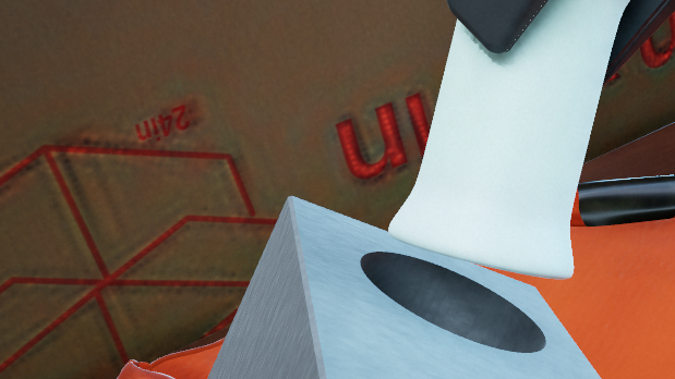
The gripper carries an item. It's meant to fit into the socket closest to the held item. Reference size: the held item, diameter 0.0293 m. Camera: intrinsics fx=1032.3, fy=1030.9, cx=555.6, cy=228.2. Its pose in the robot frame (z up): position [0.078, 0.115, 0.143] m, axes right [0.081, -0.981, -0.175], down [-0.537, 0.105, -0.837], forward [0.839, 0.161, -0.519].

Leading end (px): (479, 257)
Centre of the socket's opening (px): (454, 300)
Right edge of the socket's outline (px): (546, 343)
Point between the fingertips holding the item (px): (521, 49)
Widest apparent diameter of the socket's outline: 203 px
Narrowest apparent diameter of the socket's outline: 57 px
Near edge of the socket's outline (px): (441, 328)
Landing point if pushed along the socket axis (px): (458, 301)
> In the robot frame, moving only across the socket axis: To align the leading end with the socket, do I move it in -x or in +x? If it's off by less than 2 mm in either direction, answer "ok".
ok
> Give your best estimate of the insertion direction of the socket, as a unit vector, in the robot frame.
[-0.36, 0.55, -0.75]
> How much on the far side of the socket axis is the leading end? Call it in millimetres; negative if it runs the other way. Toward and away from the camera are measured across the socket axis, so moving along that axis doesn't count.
+0.3
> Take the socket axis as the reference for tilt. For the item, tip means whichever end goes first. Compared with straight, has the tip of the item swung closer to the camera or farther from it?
closer
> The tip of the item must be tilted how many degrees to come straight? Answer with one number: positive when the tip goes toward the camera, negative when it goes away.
-9°
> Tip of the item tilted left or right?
Right
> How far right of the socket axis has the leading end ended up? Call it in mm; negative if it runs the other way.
+0.6
